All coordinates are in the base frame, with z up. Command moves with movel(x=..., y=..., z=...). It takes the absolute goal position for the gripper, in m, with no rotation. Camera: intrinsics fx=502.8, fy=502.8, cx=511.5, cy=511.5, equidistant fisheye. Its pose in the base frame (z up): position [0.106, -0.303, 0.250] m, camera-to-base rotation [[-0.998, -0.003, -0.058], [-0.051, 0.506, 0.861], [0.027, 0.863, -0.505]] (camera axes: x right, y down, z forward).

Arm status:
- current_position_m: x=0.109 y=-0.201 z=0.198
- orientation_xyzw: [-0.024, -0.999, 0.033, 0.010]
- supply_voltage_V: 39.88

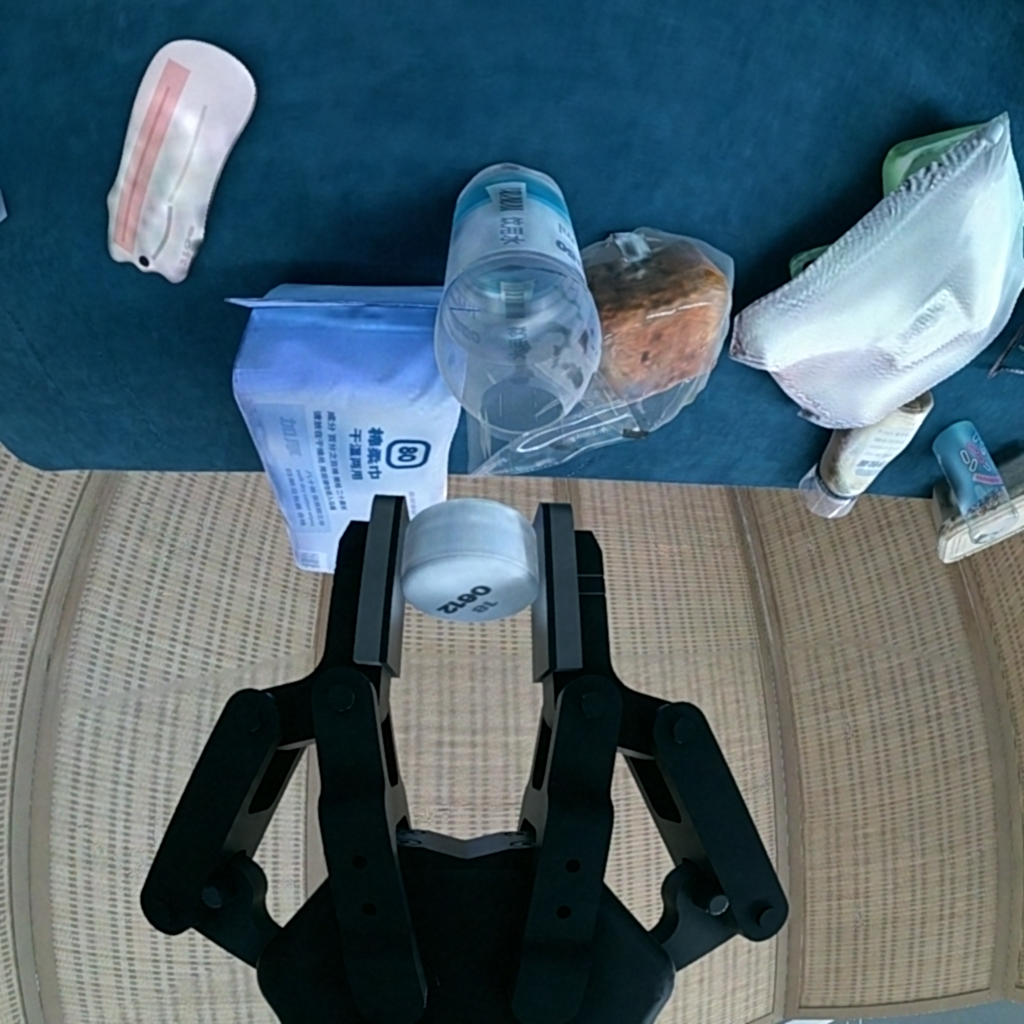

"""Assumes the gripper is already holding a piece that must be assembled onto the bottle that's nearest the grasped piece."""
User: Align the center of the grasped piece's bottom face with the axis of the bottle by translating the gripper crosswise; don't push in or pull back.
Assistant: movel(x=0.095, y=-0.191, z=0.198)
